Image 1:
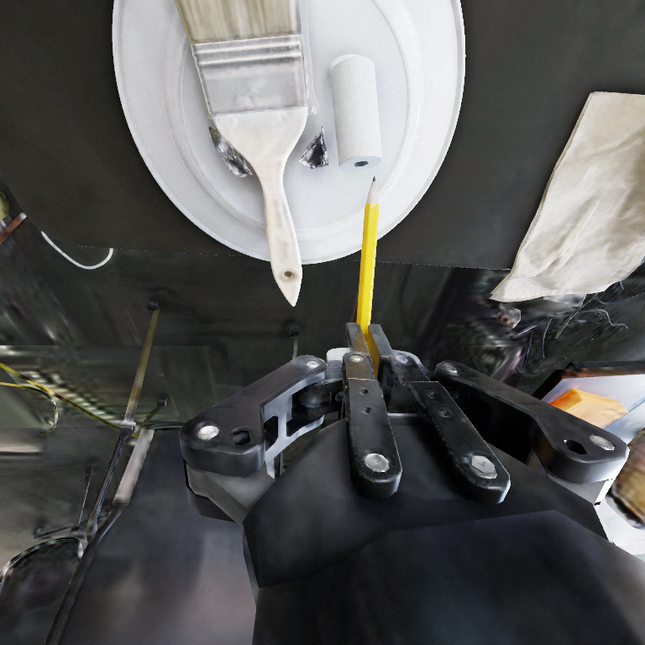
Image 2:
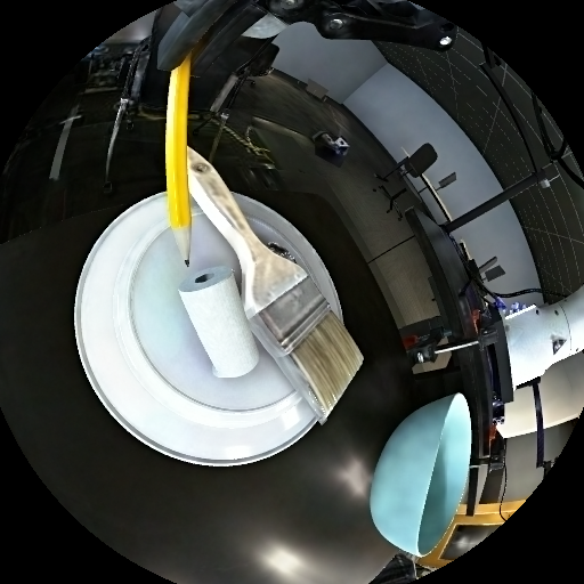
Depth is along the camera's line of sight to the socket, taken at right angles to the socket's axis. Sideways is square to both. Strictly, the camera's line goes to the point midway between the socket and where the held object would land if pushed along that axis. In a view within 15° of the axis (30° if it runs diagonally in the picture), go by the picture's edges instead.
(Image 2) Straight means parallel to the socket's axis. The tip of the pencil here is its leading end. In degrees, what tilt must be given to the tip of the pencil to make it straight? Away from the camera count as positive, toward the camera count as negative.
+5°
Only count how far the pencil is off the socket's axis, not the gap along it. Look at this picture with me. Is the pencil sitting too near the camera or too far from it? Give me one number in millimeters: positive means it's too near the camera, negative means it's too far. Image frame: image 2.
+4.8 mm
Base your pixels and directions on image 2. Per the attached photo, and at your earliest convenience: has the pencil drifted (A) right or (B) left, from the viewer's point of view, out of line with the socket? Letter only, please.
B
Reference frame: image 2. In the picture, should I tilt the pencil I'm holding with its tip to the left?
No
